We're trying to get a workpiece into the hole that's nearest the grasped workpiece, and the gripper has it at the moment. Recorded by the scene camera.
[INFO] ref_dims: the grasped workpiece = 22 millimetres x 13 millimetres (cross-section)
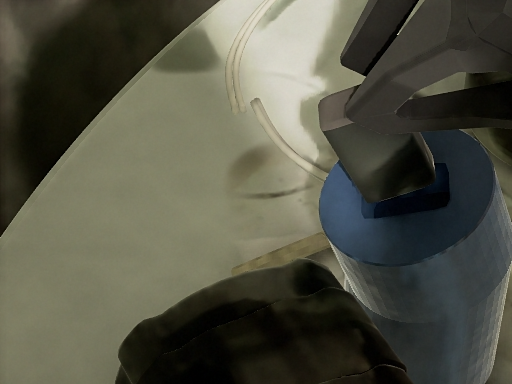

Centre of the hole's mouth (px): (405, 190)
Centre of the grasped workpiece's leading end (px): (400, 180)
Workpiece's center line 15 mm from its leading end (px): (381, 149)
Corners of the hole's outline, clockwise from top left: (361, 174), (448, 160), (450, 207), (361, 220)
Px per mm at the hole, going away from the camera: 2.6
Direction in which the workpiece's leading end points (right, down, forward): [0.42, 0.59, 0.69]
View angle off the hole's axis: 40 degrees
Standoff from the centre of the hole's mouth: 0.0049 m
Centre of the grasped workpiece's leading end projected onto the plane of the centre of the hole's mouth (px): (404, 190)
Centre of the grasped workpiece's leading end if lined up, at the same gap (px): (401, 180)

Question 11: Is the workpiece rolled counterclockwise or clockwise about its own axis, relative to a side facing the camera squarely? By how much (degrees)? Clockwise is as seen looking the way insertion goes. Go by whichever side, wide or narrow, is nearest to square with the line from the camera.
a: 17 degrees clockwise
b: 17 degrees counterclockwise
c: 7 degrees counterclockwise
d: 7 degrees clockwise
a

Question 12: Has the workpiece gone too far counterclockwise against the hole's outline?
Yes

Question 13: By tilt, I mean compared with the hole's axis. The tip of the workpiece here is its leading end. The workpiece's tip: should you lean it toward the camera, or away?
away

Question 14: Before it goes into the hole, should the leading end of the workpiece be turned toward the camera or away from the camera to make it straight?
away

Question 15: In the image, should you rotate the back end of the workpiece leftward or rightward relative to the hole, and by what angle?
Rightward, 6°

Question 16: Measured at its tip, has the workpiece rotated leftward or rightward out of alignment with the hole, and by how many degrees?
Rightward, 6°

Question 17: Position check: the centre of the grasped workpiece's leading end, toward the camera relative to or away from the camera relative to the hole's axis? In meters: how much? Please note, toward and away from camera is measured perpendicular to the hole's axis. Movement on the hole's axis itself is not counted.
Away, 0.0002 m

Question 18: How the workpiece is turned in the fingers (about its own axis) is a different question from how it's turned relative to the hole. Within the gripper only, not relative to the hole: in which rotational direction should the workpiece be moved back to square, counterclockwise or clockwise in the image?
Clockwise

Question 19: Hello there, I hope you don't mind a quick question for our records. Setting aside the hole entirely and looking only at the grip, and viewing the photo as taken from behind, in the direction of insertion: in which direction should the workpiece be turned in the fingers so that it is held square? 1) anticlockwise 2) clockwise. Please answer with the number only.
2
